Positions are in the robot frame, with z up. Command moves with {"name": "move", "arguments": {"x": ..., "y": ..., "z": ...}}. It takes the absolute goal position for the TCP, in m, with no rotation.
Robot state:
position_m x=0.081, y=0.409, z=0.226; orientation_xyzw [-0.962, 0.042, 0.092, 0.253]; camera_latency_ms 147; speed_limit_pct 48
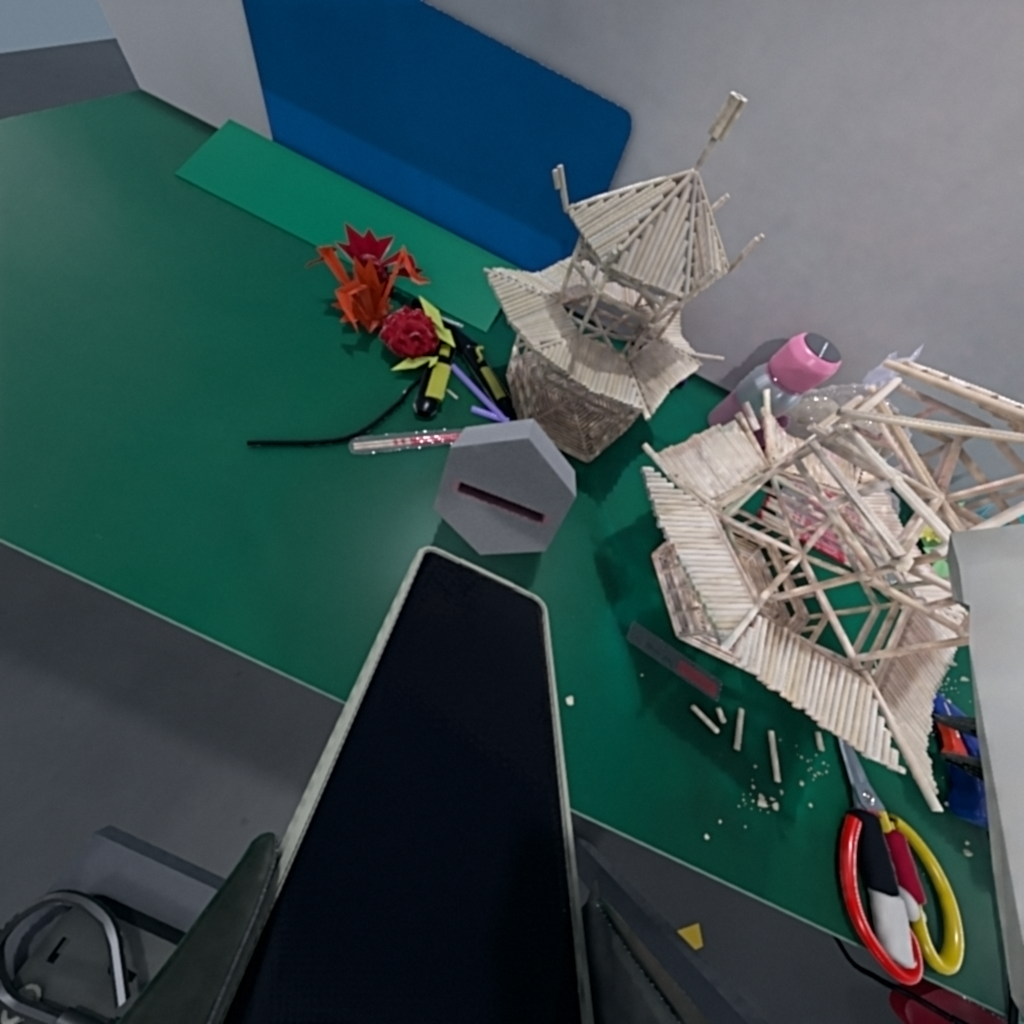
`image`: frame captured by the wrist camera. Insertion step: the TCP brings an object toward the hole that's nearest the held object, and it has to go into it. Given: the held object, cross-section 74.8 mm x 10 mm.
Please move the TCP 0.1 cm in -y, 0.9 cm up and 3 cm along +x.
{"name": "move", "arguments": {"x": 0.111, "y": 0.408, "z": 0.235}}
